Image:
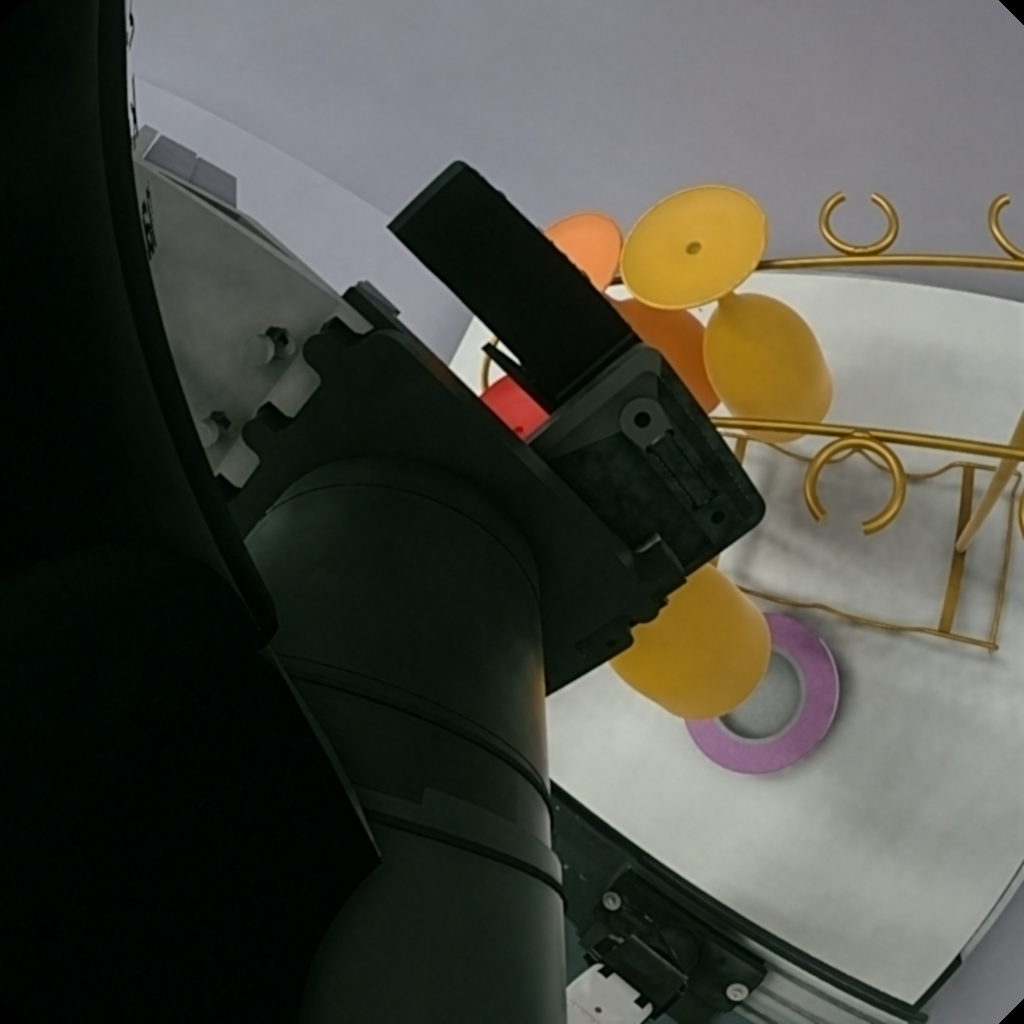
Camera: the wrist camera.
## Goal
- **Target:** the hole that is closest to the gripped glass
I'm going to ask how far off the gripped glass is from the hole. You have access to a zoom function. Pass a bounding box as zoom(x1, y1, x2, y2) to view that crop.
zoom(620, 530, 890, 800)
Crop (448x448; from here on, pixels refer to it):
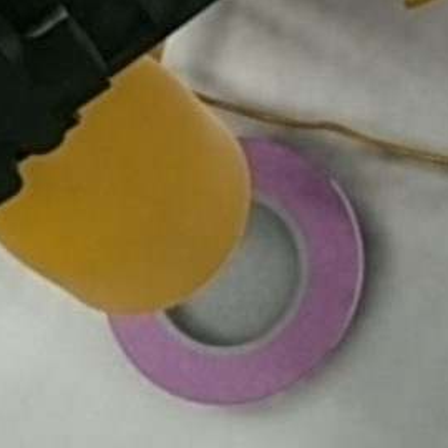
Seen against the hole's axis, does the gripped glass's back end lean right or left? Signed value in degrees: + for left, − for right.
4
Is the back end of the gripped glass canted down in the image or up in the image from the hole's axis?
up
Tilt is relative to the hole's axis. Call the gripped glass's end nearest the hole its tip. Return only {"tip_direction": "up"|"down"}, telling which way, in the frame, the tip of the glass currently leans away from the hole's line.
{"tip_direction": "down"}
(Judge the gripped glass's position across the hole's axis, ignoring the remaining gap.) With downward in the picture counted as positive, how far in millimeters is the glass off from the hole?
-26.6 mm
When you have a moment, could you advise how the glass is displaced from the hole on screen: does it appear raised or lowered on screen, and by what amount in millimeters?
Raised, 26.6 mm
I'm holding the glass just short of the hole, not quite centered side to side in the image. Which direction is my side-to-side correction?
Leftward.
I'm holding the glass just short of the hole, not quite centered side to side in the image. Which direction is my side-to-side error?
Rightward.
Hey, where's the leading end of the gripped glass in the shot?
(143, 205)
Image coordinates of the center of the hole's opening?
(225, 271)
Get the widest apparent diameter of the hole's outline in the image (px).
153 px
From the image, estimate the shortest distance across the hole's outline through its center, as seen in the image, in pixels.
141 px
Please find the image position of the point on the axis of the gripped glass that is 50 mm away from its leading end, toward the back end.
(81, 155)
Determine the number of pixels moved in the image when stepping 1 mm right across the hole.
1.7
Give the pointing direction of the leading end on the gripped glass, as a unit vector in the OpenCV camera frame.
[0.68, 0.53, 0.51]
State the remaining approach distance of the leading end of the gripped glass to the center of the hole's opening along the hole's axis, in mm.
Can't tell exactly from nearly end-on: probably 157 to 205 mm. A look from the side would settle it.
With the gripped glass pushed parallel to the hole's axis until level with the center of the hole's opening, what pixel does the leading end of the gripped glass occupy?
(239, 221)
